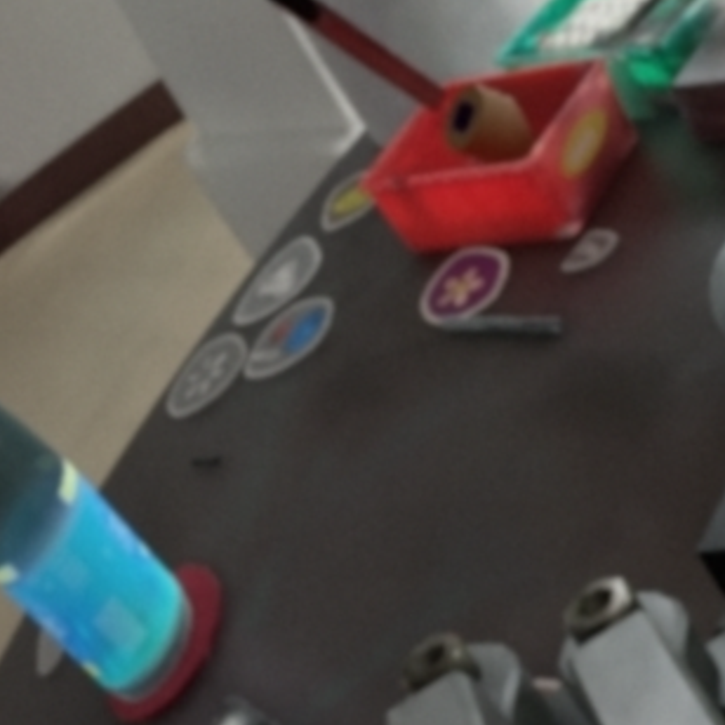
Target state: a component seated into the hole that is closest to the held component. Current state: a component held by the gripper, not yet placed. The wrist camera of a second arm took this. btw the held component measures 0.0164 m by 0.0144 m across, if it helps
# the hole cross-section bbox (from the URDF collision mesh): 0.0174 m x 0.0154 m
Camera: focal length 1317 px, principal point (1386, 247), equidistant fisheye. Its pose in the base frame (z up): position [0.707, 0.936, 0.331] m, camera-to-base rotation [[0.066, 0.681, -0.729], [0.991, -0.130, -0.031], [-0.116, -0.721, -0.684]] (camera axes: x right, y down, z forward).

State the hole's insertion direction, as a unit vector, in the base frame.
[-0.52, 0.20, -0.83]
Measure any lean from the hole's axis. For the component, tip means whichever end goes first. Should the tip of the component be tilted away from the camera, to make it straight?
No
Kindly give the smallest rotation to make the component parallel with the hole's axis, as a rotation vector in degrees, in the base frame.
[10, 5, -5]
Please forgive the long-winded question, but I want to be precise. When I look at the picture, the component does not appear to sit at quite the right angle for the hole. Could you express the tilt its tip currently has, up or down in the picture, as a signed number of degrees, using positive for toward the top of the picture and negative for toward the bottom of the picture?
-9°
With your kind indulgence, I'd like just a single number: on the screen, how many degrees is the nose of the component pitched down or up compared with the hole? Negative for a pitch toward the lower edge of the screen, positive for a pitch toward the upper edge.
-9°
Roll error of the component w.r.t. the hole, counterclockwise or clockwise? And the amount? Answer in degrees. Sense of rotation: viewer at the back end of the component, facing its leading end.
Unclear from this view: somewhere between 16° clockwise and 20° counterclockwise. I'd look again from closer, or from another side.
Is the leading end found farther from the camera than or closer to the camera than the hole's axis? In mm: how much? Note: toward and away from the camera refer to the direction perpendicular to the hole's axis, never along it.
Unclear from this view: somewhere between 0.0 mm and 12.0 mm farther. I'd look again from closer, or from another side.
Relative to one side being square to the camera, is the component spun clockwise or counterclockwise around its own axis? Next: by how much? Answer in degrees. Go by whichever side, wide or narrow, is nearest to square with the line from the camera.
Can't tell exactly from this view: somewhere between 3° clockwise and 33° counterclockwise. A closer look or another angle would help.
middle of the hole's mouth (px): (463, 117)
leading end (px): (435, 97)
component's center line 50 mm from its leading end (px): (376, 57)
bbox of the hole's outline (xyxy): [452, 102, 473, 131]
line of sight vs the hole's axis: 58°
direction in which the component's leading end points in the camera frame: [0.09, 0.33, 0.94]
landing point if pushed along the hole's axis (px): (462, 108)
